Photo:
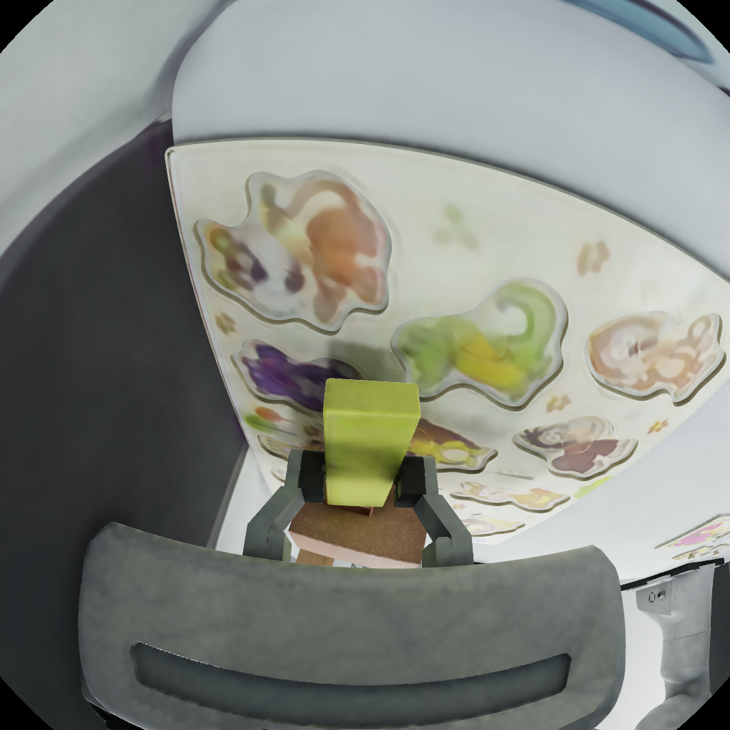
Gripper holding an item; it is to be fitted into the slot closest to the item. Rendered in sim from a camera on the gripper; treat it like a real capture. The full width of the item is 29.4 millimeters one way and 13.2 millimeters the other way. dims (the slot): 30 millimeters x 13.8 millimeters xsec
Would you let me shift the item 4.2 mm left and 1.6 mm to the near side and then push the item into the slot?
No. Twist the item 13° clockwise, as seen from its tail end. Then make that move, and slide it straight in.

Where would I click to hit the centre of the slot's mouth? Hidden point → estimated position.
[346, 498]

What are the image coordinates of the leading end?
[355, 495]

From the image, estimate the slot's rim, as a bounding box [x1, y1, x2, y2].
[316, 479, 376, 517]

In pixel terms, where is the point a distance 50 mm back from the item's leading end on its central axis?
[362, 453]

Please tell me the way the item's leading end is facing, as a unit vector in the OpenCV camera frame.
[-0.08, 0.67, 0.74]

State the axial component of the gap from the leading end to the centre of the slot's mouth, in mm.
3.2 mm

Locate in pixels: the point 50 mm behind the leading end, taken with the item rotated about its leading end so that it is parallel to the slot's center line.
[363, 455]
